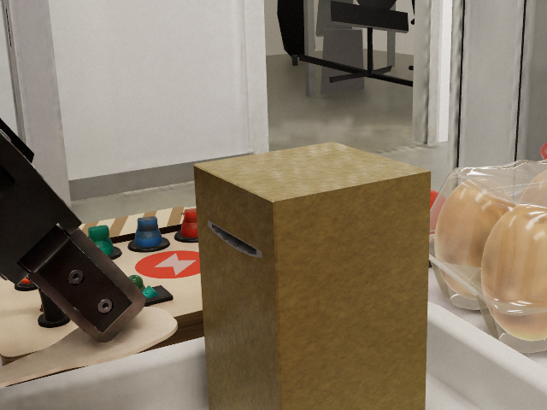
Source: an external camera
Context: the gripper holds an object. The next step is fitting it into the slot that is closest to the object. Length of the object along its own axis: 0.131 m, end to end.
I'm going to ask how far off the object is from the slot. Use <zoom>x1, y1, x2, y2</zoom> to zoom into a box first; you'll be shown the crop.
<zoom>0, 70, 340, 410</zoom>
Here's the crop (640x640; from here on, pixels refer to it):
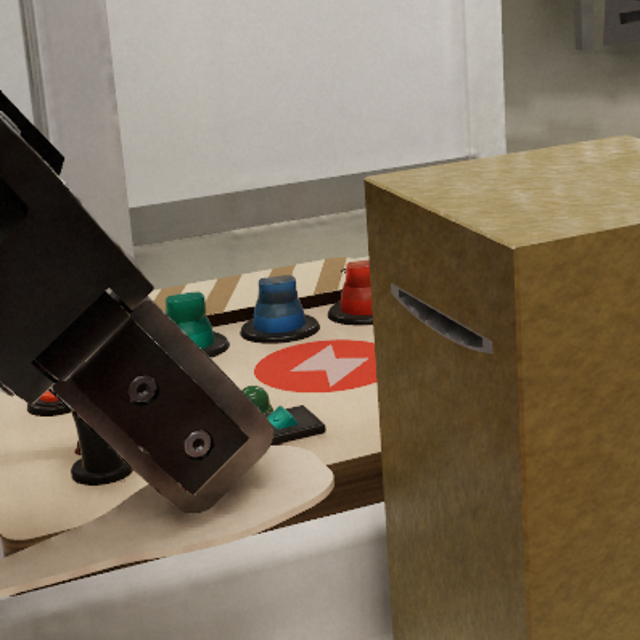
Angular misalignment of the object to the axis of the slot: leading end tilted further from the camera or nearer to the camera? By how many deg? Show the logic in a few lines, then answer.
Leading end at [323, 465]
50 mm back along its center line: [45, 557]
If it were straight, that would be at [43, 537]
The difference has a component of 3.5 px further from the camera
At about 1.01 px/mm, that's 3.5 / 1.01 = 3.5 mm
Its tail end leans asin(3.5 / 50) = 4° that way, so its leading end points nearer to the camera
=> nearer, 4°
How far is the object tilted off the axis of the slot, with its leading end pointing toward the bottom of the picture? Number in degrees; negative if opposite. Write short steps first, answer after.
Leading end at [323, 465]
50 mm back along its center line: [45, 557]
If it were straight, that would be at [43, 537]
The difference has a component of 21.1 px toward the bottom of the picture
At about 6.05 px/mm, that's 21.1 / 6.05 = 3.5 mm
Its tail end leans asin(3.5 / 50) = 4° that way, so its leading end points toward the top of the picture
=> -4
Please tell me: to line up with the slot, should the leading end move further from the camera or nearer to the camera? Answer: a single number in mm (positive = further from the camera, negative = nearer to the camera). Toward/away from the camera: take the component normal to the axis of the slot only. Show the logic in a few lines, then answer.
Leading end at [323, 465], slot at [439, 322]
Gap along the axis ≈ 19.3 mm
Pushed straight in, it lands at [419, 441]
Its miss has a component of 46.2 px further from the camera
Scale that way ≈ 2.23 px/mm
Offset = 46.2 / 2.23 = 20.7 mm
=> -20.7
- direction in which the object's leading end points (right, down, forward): [0.88, -0.25, 0.41]
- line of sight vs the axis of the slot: 65°
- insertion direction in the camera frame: [0.87, -0.17, 0.47]
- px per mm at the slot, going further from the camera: 2.4
